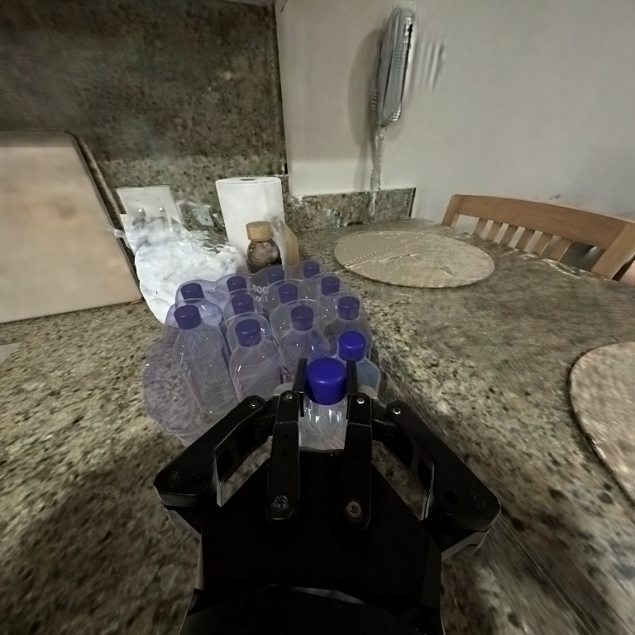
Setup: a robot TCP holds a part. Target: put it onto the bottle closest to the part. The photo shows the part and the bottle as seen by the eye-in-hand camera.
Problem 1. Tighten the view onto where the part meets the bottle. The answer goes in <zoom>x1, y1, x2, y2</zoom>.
<zoom>270, 340, 370, 440</zoom>
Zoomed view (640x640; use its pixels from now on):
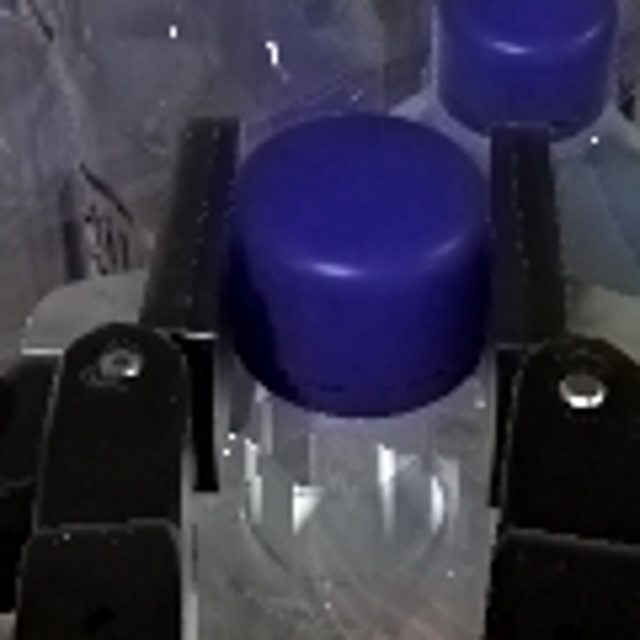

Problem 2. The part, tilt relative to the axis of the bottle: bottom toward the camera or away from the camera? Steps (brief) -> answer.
If it were straight, the part would be seen about 38° from end-on
It's seen about 47° from end-on
Its top leans 47 - 38 = 9° away from the camera, so its bottom points toward the camera
Final answer: Toward

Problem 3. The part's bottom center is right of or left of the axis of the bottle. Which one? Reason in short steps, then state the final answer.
Bottom at (358, 321), bottle at (343, 416)
Gap along the axis ≈ 17.9 mm
Pushed straight on, it lands at (358, 416)
Its miss has a component of 14.7 px right
Scale that way ≈ 8.36 px/mm
Offset = 14.7 / 8.36 = 1.8 mm
Final answer: Right

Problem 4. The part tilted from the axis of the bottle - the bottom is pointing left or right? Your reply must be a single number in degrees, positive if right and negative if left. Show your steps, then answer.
Bottom at (358, 321)
20 mm back along its center line: (361, 181)
If it were straight, that would be at (359, 201)
The difference has a component of 2.1 px right
At about 9.42 px/mm, that's 2.1 / 9.42 = 0.2 mm
Its top leans asin(0.2 / 20) = 1° that way, so its bottom points left
Final answer: -1
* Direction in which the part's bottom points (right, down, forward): [0.00, 0.89, 0.45]
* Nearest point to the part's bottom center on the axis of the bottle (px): (342, 321)
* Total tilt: 9 degrees
